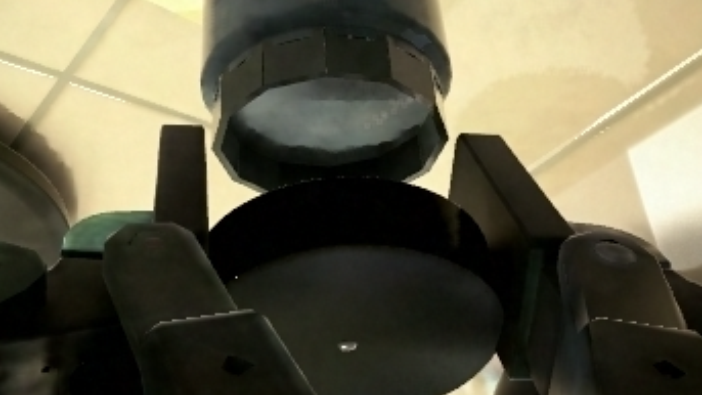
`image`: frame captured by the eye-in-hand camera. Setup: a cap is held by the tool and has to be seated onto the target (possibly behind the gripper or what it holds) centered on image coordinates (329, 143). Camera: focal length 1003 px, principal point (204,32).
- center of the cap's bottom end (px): (339,271)
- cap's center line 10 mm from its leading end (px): (346,330)
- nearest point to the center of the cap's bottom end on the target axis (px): (338,265)
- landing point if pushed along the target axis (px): (330,150)
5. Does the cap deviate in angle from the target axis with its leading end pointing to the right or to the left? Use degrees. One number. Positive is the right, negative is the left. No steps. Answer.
-2
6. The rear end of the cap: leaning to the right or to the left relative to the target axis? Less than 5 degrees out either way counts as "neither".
neither
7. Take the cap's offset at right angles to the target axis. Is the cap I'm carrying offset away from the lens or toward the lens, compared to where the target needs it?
It's offset away from the lens.
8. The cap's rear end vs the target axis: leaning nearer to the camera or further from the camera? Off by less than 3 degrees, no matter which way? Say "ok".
nearer
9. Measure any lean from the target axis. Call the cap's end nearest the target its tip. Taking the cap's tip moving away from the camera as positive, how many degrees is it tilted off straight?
8°
